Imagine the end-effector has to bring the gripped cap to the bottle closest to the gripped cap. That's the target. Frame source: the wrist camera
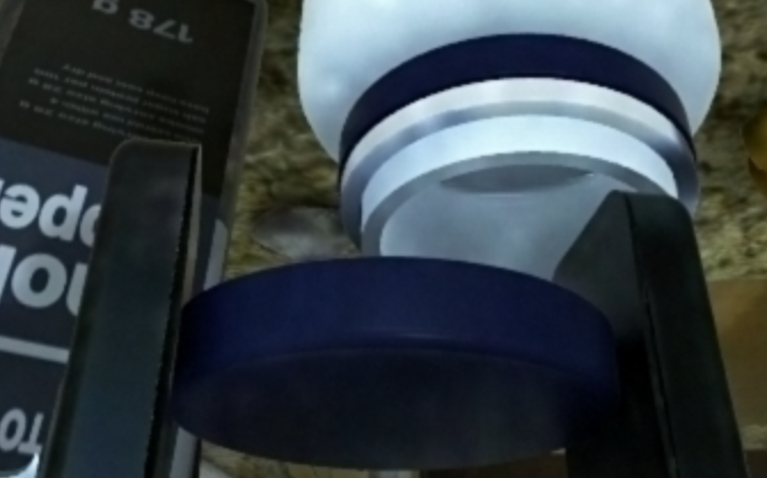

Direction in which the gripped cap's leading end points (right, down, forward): [0.00, -0.81, 0.59]
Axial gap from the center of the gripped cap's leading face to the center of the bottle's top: 13.8 mm
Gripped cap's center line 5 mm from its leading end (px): [391, 402]
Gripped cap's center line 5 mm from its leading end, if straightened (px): [390, 399]
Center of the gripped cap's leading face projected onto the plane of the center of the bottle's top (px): [393, 213]
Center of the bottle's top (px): [520, 247]
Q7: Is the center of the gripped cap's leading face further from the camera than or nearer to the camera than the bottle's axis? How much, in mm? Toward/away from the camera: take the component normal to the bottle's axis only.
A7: Nearer, 7.0 mm
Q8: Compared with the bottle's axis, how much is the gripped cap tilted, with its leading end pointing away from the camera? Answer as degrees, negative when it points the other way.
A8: -7
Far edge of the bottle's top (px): [516, 323]
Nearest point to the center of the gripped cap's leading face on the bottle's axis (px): [531, 375]
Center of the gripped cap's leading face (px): [391, 344]
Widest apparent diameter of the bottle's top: 323 px
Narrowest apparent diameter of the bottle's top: 171 px
